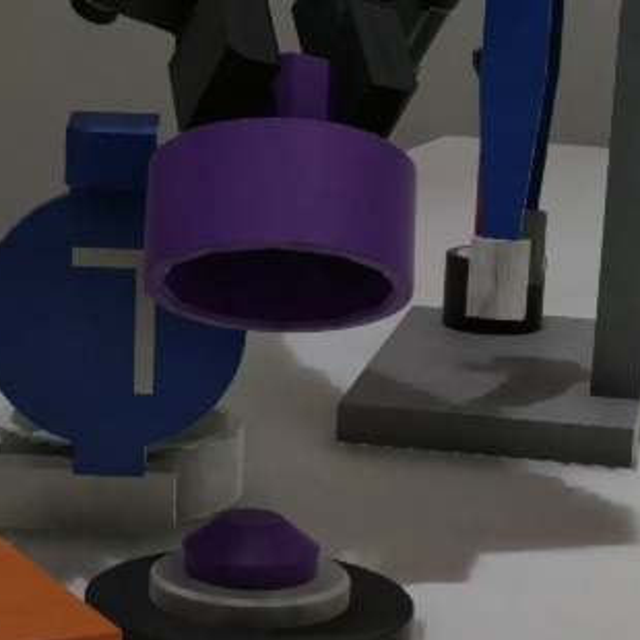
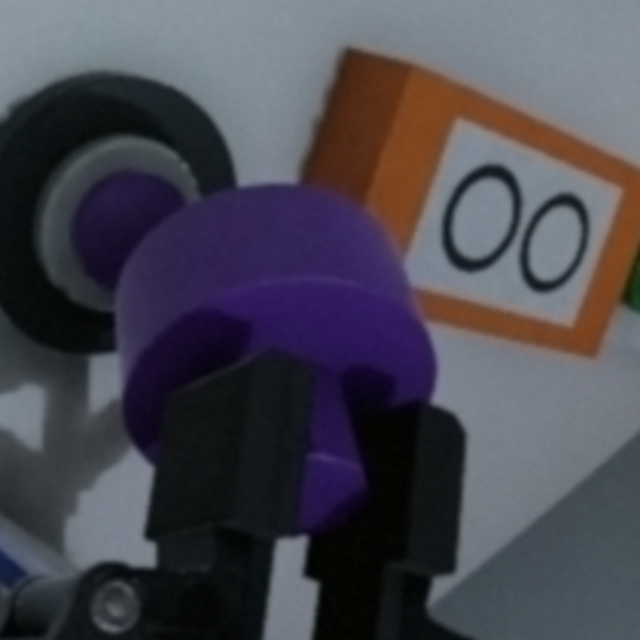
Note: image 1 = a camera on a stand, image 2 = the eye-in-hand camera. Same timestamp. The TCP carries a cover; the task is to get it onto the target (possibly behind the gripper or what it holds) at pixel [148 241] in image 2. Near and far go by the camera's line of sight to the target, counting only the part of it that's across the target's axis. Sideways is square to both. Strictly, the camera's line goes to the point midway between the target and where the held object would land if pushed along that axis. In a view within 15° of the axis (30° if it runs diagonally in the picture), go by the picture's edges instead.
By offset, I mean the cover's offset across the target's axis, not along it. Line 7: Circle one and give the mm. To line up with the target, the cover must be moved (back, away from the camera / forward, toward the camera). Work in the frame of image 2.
Back, away from the camera, 2.0 mm

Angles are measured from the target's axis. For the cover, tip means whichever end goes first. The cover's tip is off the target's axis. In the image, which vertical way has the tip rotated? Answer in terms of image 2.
Up

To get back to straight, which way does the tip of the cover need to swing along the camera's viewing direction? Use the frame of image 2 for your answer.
Toward the camera

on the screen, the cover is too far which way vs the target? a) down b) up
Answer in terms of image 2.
b

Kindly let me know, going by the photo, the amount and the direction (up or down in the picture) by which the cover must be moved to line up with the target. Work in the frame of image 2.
Down, 1.2 mm

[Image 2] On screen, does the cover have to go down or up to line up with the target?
Down
